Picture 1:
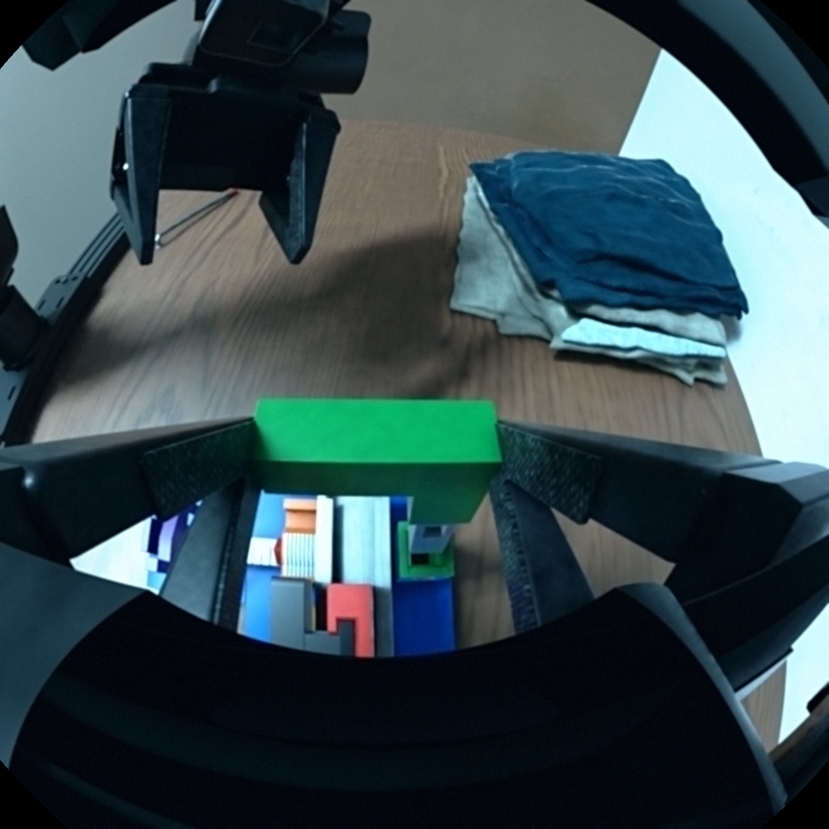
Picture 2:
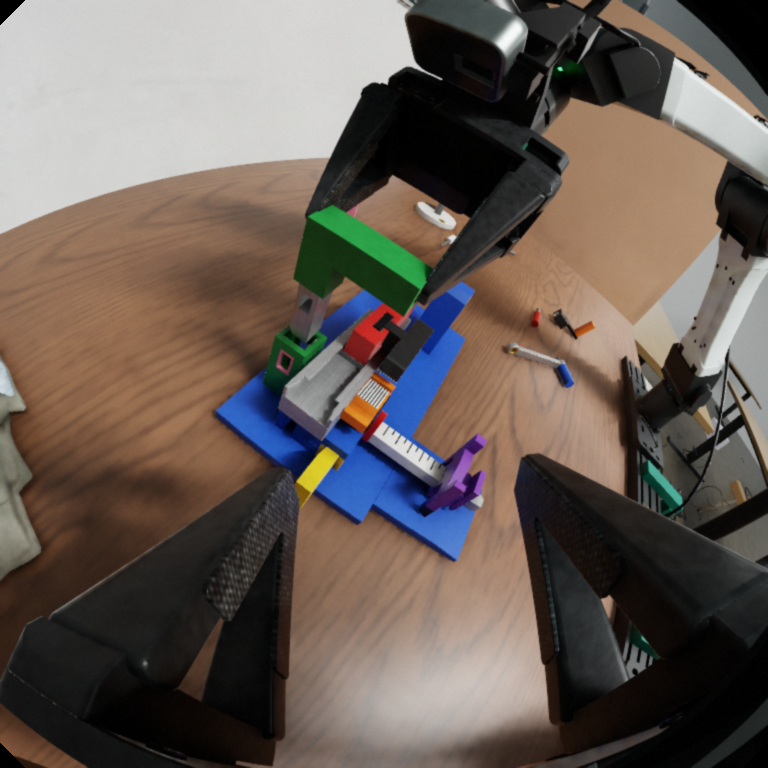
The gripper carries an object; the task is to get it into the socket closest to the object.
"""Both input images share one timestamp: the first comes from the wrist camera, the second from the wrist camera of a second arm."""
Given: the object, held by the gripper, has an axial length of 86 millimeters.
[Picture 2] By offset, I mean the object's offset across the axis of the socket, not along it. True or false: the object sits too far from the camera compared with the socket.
False
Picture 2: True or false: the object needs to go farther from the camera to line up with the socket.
True
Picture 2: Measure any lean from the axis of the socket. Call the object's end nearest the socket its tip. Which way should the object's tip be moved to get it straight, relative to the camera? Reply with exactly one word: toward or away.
toward
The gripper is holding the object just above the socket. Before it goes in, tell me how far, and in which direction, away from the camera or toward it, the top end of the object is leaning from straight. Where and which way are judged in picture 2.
9 degrees, toward the camera
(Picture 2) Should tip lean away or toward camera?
toward
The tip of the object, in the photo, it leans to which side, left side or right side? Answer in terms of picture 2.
right
